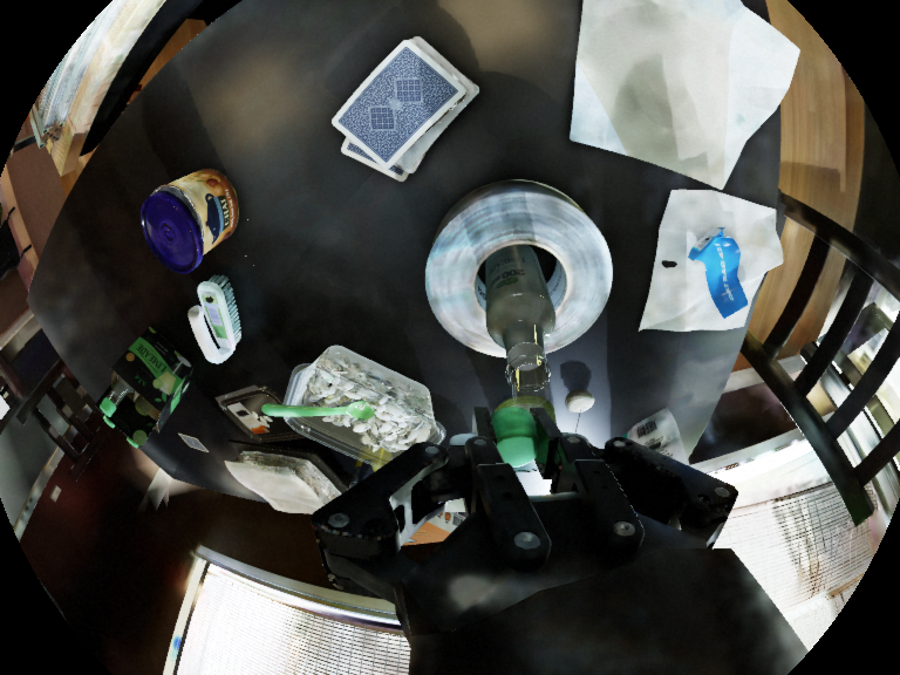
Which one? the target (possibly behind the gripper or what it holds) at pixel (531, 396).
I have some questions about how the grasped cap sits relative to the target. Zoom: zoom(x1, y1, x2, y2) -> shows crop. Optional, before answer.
zoom(430, 340, 570, 480)
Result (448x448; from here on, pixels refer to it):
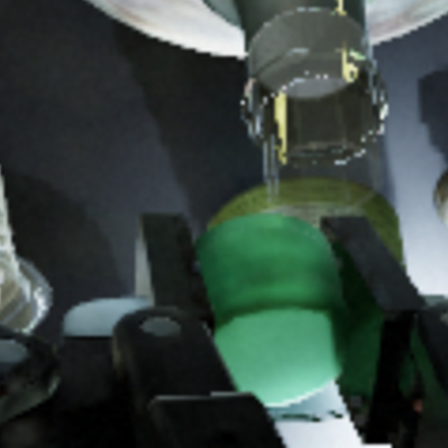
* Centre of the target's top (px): [324, 181]
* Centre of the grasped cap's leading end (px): [255, 271]
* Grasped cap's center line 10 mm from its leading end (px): [263, 316]
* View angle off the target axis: 49 degrees
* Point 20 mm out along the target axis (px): [335, 279]
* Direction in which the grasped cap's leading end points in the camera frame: [0.01, -0.48, 0.88]
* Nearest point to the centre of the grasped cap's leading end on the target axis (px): [332, 253]
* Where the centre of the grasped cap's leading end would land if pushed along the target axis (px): [252, 199]
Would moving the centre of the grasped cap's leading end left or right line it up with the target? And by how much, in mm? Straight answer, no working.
12 mm right
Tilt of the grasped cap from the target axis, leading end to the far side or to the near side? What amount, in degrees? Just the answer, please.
9 degrees to the far side
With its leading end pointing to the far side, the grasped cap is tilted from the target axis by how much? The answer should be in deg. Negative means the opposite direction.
9
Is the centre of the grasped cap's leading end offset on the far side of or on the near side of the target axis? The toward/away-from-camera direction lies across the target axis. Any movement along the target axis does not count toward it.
Far side
